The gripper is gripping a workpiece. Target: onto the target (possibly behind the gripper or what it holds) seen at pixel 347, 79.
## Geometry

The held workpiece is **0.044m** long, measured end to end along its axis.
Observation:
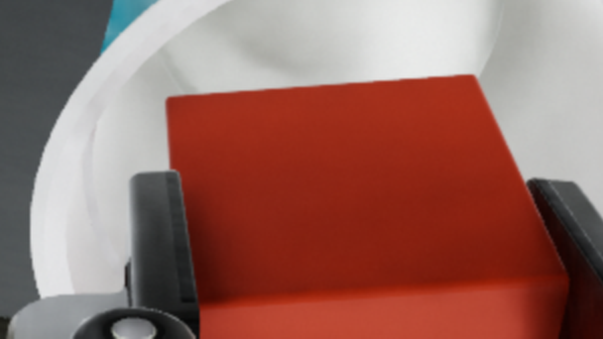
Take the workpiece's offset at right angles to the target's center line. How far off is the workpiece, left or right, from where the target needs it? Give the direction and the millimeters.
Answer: 8.8 mm left

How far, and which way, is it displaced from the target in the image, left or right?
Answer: 8.8 mm left

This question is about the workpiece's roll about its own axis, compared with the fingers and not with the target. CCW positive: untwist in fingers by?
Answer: -6°
